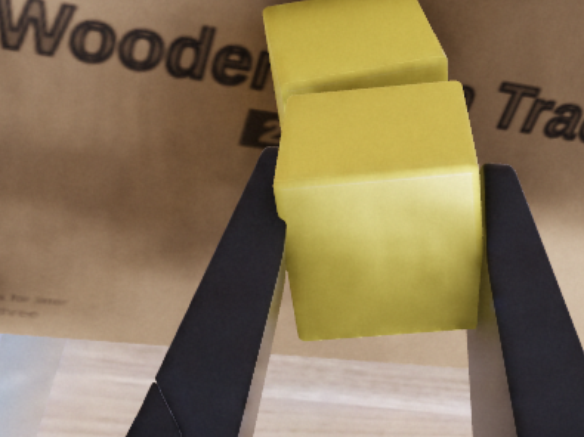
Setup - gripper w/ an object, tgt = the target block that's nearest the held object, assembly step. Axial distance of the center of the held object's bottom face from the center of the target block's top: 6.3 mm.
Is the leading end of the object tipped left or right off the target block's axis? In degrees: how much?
9 degrees right
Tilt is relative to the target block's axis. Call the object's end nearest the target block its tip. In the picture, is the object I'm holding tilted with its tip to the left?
No
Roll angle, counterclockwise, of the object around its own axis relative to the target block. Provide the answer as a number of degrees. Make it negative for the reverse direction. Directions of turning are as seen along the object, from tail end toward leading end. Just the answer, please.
0
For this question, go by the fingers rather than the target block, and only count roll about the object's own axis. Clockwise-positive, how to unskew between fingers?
+11°
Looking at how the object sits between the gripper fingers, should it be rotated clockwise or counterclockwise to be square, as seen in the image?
Clockwise
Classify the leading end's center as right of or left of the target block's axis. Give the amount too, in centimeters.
0.02 cm right
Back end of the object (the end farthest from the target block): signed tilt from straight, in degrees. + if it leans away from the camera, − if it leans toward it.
-11°
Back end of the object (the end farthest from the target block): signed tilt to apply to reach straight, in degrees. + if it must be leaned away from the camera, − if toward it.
11°
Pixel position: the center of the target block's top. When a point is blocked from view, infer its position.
(371, 140)
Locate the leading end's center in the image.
(381, 161)
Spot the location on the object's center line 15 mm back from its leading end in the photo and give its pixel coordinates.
(382, 216)
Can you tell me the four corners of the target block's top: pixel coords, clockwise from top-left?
(280, 86), (449, 56), (453, 188), (300, 217)
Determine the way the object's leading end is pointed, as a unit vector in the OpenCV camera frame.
[0.02, -0.46, 0.89]
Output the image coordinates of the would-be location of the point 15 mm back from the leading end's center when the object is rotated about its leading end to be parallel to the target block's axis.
(404, 226)
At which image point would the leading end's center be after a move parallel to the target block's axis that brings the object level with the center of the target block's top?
(372, 137)
